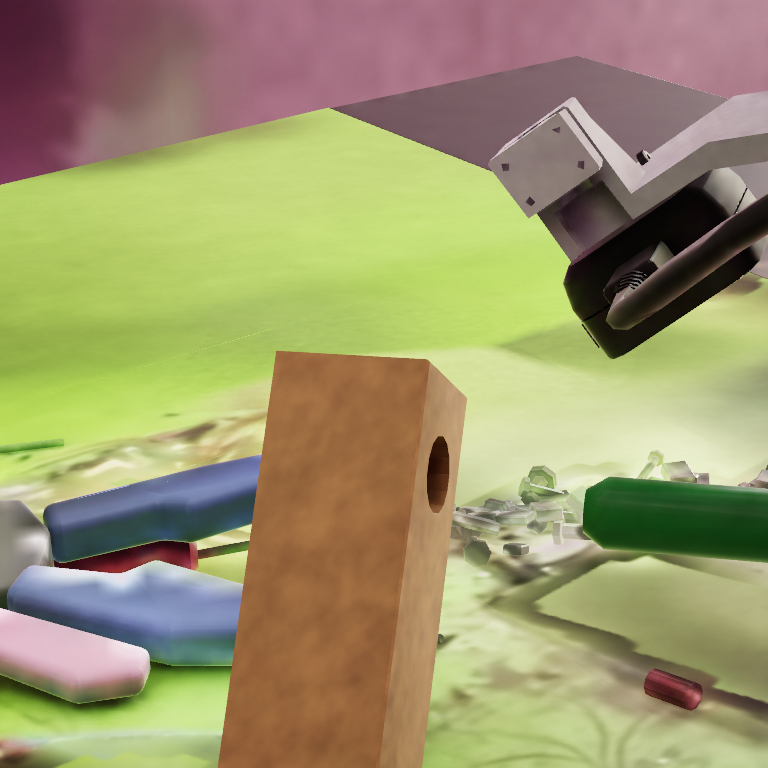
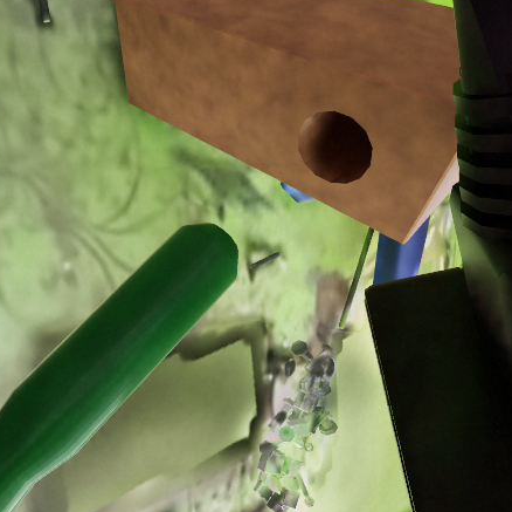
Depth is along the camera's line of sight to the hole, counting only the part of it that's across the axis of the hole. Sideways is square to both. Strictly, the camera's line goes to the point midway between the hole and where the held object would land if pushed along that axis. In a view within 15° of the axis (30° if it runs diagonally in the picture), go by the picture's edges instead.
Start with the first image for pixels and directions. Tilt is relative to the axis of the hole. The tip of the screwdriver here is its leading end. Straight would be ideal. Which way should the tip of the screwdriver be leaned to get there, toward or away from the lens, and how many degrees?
Away from the lens, 6°
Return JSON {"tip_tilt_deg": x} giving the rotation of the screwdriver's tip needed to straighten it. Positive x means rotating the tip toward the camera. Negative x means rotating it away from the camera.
{"tip_tilt_deg": -6}
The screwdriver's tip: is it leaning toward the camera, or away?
toward
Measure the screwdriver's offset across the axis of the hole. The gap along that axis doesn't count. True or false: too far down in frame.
True
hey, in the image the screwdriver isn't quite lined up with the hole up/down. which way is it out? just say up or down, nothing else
down
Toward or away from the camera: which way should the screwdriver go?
Toward the camera
